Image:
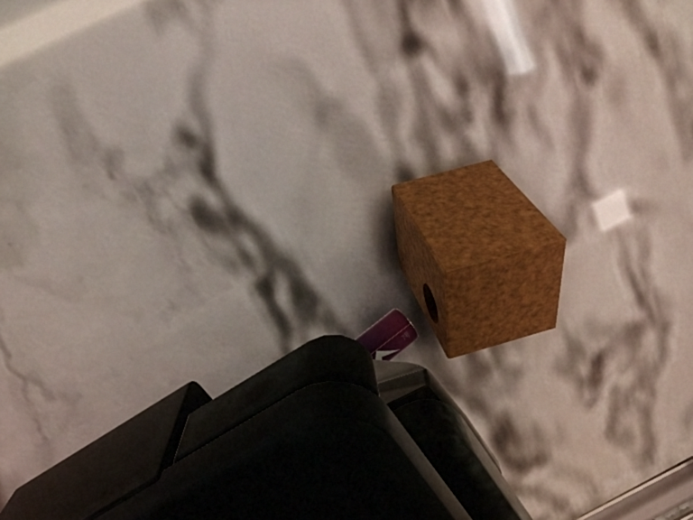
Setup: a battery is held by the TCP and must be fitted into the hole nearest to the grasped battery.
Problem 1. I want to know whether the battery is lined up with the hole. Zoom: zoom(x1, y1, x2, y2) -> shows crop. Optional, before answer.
zoom(350, 260, 490, 400)
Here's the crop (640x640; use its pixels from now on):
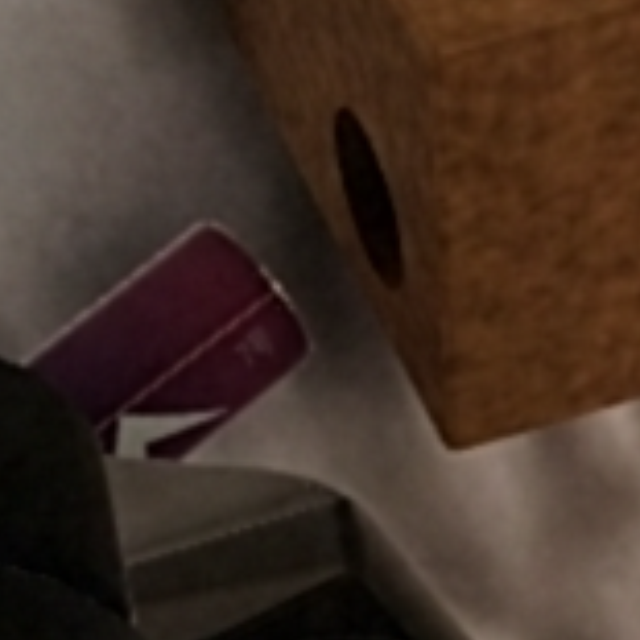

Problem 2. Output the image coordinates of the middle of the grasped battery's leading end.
[265, 282]

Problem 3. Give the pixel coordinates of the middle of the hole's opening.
[368, 199]

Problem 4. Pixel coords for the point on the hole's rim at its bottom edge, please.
[395, 292]

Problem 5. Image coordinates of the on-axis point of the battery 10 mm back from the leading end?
[133, 386]

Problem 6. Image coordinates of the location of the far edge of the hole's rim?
[348, 205]

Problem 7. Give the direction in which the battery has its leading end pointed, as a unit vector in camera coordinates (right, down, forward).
[0.79, -0.60, 0.14]

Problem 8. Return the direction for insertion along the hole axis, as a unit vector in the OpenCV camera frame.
[0.96, -0.26, 0.10]

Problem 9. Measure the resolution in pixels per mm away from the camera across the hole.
3.9

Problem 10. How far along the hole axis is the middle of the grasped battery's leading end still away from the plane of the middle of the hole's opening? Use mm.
6 mm

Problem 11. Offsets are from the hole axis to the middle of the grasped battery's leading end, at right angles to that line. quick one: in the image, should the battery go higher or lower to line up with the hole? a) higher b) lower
a

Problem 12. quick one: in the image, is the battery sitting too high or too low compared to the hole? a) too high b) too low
b

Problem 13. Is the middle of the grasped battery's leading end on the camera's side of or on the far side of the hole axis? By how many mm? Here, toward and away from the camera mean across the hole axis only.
far side, 8 mm

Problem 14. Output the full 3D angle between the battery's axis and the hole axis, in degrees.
22 deg
